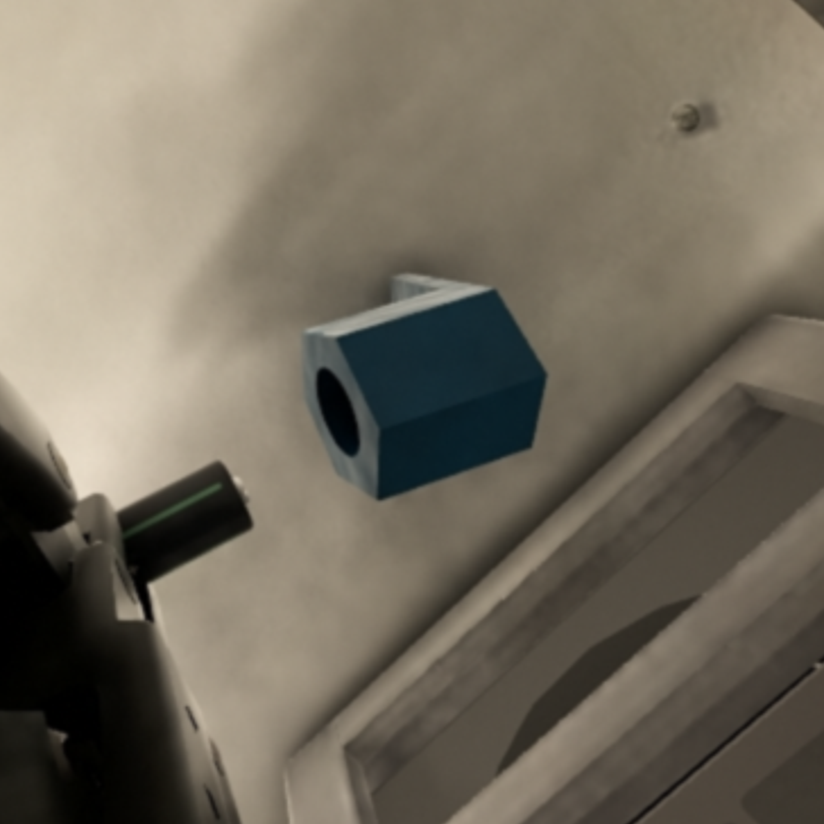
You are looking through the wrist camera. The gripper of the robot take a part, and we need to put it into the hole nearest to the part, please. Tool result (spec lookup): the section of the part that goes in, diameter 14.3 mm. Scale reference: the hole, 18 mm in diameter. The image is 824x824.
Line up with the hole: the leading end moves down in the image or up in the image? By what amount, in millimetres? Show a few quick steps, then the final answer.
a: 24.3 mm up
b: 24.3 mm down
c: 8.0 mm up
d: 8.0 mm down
Leading end at (243, 488), hole at (336, 412)
Gap along the axis ≈ 22.1 mm
Pushed straight in, it lands at (351, 452)
Its miss has a component of 42.9 px down in the image
Scale that way ≈ 5.33 px/mm
Offset = 42.9 / 5.33 = 8.0 mm
=> c

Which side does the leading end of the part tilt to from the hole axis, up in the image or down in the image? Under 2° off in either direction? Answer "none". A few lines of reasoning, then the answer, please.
Leading end at (243, 488)
20 mm back along its center line: (147, 538)
If it were straight, that would be at (140, 523)
The difference has a component of 16.7 px down in the image
At about 5.66 px/mm, that's 16.7 / 5.66 = 3.0 mm
Its back end leans asin(3.0 / 20) = 9° that way, so its leading end points up in the image
=> Up

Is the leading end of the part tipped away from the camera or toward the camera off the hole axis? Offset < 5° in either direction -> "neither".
Toward

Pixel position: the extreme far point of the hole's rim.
(323, 417)

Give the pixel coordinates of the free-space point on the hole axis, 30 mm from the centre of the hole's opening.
(190, 459)

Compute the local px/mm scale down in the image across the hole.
5.3

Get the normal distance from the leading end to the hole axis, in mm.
8.1 mm
